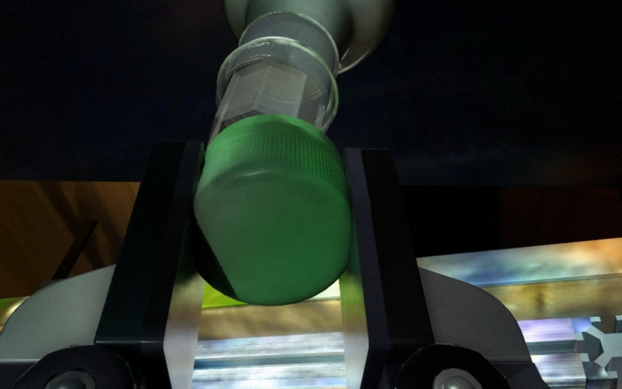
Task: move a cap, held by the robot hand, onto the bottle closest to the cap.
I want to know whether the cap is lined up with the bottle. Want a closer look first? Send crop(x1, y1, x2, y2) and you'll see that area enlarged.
crop(140, 90, 410, 360)
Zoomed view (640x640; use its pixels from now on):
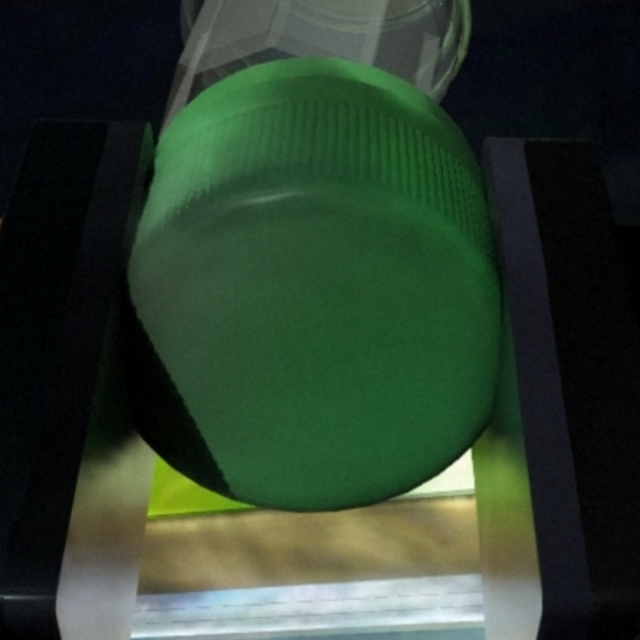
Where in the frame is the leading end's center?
[315, 214]
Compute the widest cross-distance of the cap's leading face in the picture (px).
342
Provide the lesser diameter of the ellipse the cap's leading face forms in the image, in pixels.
296
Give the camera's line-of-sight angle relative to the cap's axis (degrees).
30
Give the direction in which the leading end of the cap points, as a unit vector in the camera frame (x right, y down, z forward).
[-0.05, -0.52, 0.85]
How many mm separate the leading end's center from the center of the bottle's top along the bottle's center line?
8 mm
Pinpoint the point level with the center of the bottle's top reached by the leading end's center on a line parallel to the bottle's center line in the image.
[333, 144]
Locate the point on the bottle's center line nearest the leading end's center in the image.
[265, 212]
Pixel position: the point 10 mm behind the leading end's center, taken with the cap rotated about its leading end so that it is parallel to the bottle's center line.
[289, 313]
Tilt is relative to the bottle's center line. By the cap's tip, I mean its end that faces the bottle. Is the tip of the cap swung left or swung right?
It's swung left.
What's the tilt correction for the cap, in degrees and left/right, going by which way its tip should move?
6° right
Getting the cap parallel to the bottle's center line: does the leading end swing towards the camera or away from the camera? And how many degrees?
14° towards
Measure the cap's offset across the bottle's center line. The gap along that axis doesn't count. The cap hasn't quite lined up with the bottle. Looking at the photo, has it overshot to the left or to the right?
It has overshot to the right.
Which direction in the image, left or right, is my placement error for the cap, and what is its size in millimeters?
Right, 4 mm
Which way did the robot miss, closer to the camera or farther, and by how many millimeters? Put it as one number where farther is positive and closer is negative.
-1 mm
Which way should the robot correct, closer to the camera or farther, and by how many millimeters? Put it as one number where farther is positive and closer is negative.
+1 mm
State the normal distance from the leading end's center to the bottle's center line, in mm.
4
